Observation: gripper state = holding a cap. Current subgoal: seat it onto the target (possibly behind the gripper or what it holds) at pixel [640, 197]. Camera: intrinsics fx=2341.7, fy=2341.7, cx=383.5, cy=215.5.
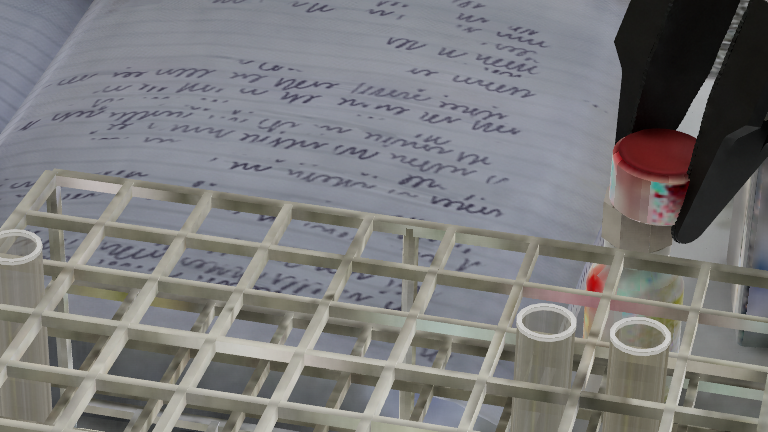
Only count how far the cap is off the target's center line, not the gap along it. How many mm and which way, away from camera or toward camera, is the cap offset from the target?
9 mm toward the camera.

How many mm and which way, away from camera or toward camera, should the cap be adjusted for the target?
9 mm away from the camera.

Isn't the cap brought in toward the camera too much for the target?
Yes

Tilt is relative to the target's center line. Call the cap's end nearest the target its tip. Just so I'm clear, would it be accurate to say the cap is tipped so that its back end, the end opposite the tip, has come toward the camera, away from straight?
Yes

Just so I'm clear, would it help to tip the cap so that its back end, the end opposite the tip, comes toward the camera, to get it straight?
No

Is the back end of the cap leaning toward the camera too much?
Yes

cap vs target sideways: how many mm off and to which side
4 mm, right

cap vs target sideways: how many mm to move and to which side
4 mm, left
